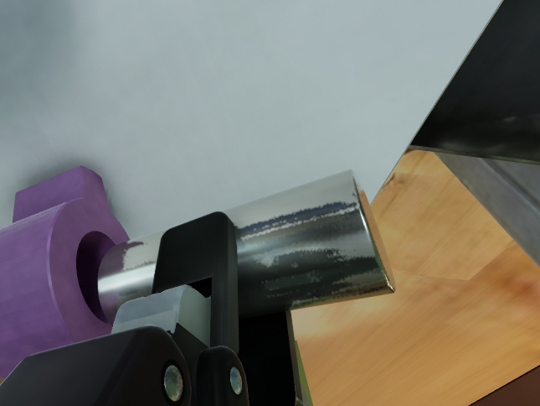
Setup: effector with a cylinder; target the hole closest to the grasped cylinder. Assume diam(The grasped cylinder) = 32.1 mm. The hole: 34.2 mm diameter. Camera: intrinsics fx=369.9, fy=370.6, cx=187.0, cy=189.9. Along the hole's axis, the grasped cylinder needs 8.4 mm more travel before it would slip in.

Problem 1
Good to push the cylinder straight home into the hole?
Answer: Not yet. Tilt the cylinder's rear end 12° away from the viewer, pivoting on its leading end. Move the cylinder 6.7 mm toward the top of the picture and 1.0 mm away from the viewer. Then push it straight in.
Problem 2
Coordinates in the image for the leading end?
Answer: (129, 288)
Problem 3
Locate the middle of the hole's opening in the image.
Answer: (105, 275)
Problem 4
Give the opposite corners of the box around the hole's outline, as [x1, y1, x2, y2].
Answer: [76, 230, 130, 324]
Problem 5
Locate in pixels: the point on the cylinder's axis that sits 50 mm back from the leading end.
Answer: (259, 256)
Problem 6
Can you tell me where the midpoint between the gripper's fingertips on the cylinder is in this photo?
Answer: (226, 257)
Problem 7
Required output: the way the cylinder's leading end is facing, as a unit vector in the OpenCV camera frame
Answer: [-0.83, 0.31, 0.46]
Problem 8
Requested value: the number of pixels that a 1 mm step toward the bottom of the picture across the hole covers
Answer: 2.8
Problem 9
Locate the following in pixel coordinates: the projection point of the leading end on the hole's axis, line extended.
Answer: (125, 269)
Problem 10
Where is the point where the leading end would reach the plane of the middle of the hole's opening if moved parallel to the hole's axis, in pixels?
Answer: (109, 294)
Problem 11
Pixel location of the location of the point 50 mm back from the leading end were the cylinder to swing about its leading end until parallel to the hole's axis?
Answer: (265, 247)
